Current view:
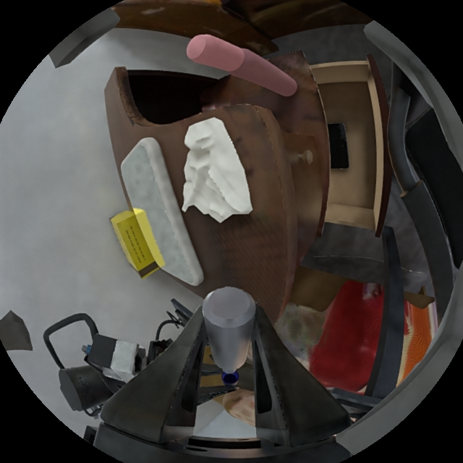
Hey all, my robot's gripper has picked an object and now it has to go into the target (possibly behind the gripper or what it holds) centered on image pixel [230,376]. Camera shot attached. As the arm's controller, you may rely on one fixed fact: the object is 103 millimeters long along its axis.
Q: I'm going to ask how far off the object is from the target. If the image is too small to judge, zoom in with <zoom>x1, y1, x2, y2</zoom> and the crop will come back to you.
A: <zoom>190, 330, 290, 430</zoom>
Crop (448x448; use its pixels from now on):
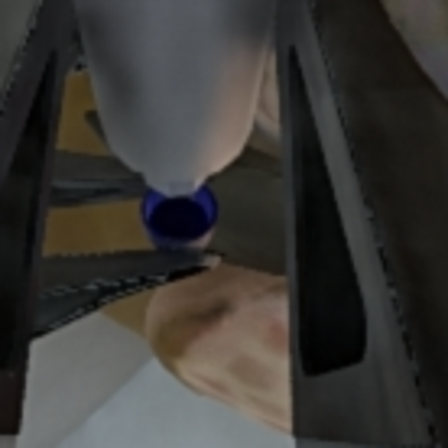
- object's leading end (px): (175, 167)
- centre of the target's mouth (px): (179, 209)
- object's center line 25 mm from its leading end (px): (174, 129)
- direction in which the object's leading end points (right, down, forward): [0.00, 0.88, 0.47]
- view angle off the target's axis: 11°
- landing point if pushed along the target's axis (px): (175, 193)
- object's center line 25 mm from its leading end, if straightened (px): (175, 136)
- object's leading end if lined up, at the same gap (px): (180, 186)
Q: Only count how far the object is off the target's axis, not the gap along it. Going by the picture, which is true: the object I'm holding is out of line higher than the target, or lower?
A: higher
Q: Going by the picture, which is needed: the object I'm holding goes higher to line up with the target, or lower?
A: lower
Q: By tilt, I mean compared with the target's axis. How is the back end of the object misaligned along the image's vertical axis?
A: Tilted up
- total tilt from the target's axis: 3°
